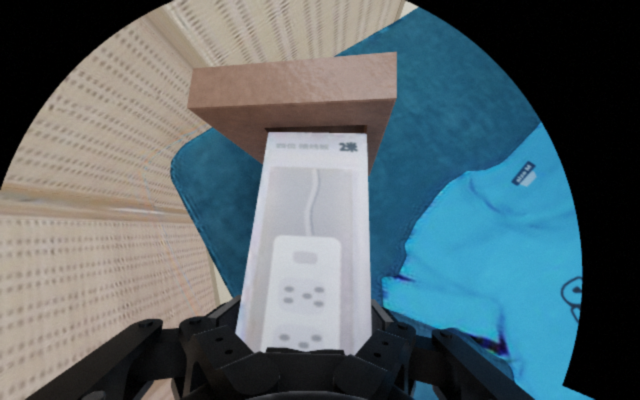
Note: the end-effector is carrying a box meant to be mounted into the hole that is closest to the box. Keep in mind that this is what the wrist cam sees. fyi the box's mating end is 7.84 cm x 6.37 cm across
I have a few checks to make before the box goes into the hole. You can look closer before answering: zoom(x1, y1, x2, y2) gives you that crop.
zoom(120, 10, 510, 400)
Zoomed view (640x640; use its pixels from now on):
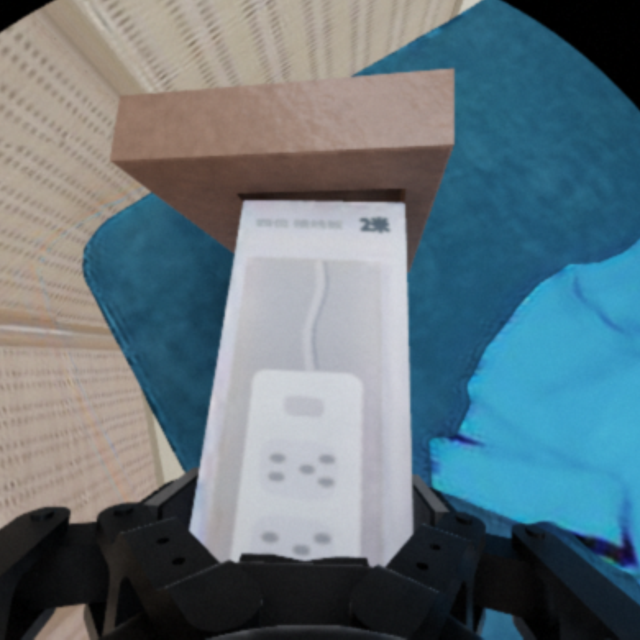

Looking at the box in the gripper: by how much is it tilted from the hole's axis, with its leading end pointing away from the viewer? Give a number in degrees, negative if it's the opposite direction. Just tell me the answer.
11

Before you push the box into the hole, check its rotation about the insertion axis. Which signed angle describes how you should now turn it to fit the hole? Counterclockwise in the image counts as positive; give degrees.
+5°

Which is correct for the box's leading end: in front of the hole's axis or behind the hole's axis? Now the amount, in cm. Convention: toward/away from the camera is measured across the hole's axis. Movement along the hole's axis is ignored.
Hard to tell from this view: probably between 0.2 cm in front and 0.8 cm behind. I'd look again from closer, or from another side.

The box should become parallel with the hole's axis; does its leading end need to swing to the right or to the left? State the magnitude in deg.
left, 1°
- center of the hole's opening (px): (328, 220)
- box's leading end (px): (326, 235)
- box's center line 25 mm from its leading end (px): (323, 275)
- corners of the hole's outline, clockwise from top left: (235, 193), (406, 188), (397, 241), (277, 242)
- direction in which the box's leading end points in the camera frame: [0.06, -0.95, 0.32]
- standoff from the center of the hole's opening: 0.9 cm
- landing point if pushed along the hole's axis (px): (327, 220)
